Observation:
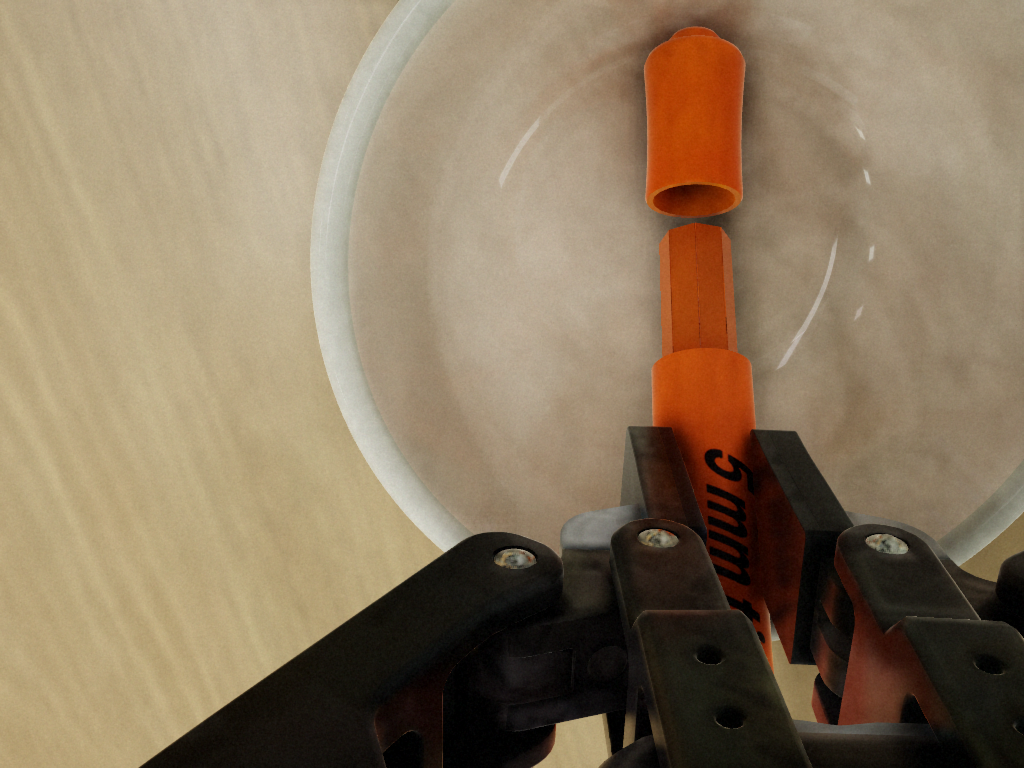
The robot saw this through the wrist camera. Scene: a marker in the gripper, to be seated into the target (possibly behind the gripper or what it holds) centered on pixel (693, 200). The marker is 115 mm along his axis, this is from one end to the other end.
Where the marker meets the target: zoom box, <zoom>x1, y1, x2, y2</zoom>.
<zoom>460, 90, 820, 450</zoom>
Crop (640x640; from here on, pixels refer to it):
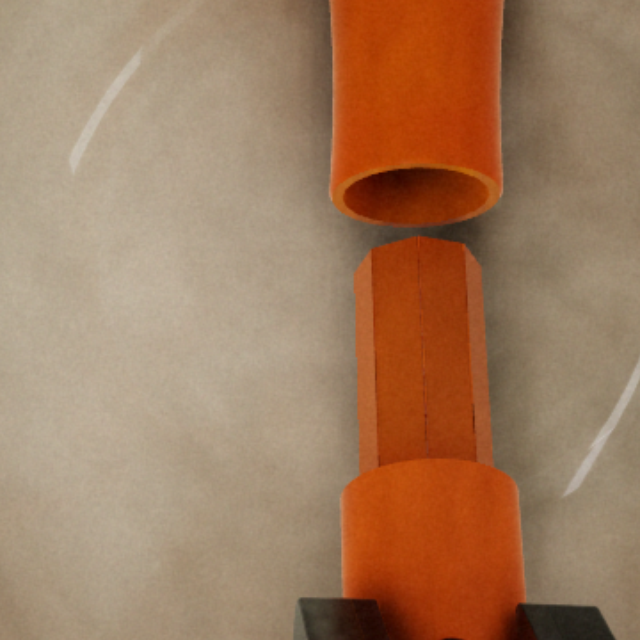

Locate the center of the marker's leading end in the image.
(417, 270)

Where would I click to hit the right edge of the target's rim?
(490, 194)

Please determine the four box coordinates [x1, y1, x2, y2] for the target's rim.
[343, 167, 489, 223]

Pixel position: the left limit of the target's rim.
(342, 198)

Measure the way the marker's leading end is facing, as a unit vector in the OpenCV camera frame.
[0.04, -0.91, 0.41]

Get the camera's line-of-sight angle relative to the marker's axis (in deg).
58°

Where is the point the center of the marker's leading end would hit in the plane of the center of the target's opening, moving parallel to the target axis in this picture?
(417, 232)

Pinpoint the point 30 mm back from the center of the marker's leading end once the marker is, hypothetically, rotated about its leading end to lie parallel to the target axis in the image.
(415, 542)

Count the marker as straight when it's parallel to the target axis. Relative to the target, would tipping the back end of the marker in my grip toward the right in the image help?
No

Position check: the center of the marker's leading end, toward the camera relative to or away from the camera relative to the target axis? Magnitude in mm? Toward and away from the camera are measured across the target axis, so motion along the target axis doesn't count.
Away, 10.0 mm

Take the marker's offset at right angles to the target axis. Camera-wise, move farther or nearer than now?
Nearer

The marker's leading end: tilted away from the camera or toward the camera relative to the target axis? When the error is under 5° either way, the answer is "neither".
Away
